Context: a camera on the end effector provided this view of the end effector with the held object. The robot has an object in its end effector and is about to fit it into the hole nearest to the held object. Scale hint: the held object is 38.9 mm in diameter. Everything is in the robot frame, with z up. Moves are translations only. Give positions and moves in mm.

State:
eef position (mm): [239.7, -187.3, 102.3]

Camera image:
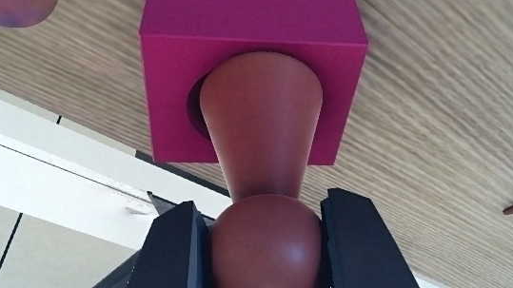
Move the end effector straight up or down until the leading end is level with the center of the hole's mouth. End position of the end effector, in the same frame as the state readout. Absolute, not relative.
[239.7, -187.3, 100.2]
